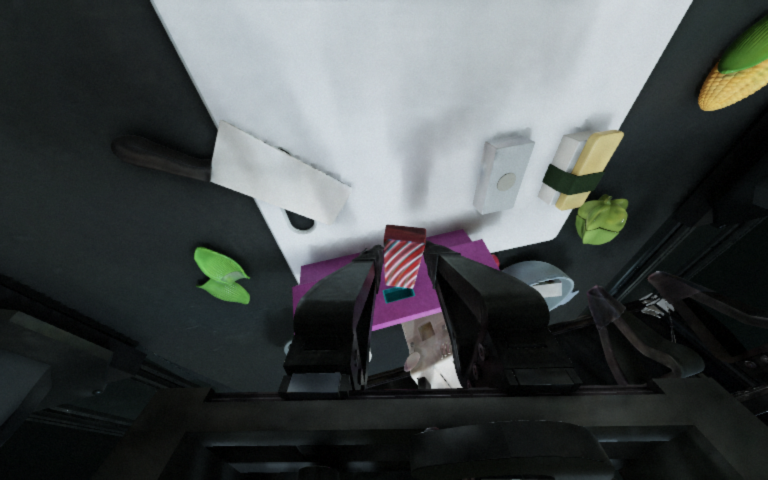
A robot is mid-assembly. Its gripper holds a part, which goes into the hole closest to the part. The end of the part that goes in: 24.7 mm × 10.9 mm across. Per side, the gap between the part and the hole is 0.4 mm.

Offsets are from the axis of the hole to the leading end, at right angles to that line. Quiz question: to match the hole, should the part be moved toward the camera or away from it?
Toward it

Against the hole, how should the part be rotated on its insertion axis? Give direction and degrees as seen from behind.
Anticlockwise 22°

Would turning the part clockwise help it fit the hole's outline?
No.

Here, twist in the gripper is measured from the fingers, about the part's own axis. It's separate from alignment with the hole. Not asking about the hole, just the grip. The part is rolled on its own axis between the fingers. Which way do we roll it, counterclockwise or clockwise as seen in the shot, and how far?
Counterclockwise, 9°

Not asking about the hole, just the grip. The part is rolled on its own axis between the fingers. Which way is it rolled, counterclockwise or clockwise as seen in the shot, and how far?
Clockwise, 9°

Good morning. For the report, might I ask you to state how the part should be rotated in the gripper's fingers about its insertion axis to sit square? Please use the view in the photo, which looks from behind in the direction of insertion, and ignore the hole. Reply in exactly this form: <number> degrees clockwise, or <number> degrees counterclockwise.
9 degrees counterclockwise
